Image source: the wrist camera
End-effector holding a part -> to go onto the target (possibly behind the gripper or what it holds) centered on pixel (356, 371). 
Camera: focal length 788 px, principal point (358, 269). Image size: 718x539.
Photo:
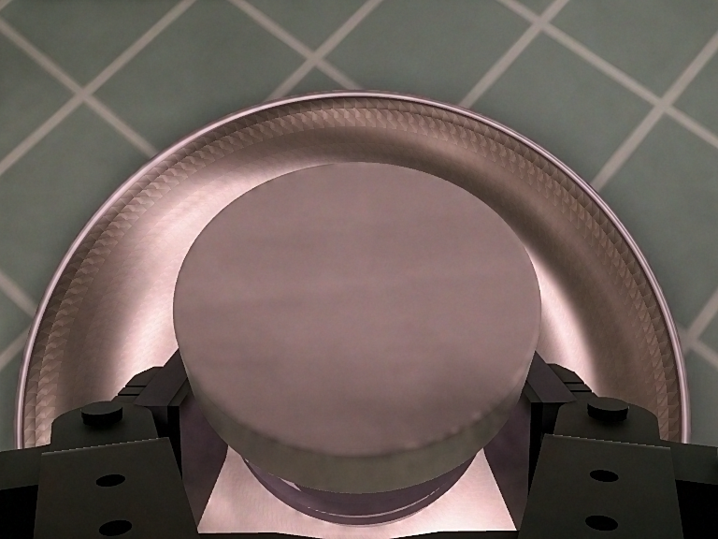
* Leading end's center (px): (357, 331)
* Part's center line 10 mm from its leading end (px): (357, 292)
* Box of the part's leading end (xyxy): [186, 208, 528, 494]
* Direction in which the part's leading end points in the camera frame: [0.00, 0.64, 0.77]
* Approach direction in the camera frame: [0.02, 0.33, 0.94]
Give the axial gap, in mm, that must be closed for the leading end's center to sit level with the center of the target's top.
Unclear when looking along the axis: roughly 3 to 17 mm. A look from the side would settle it.
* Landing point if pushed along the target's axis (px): (358, 346)
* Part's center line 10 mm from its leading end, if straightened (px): (355, 313)
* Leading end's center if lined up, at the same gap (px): (354, 358)
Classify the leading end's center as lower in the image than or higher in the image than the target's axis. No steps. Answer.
Higher
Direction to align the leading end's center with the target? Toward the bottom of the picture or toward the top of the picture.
Down
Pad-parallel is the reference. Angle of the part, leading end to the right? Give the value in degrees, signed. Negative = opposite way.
0.2
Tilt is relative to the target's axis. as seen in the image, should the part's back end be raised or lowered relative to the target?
it should be lowered.
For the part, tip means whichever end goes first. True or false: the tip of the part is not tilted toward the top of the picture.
True
